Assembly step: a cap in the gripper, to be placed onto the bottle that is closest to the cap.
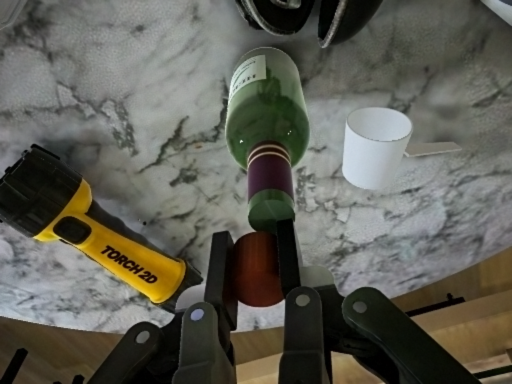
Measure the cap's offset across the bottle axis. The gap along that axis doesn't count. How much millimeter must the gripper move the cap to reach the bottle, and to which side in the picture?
6 mm to the right
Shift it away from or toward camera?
Toward
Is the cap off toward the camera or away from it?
away
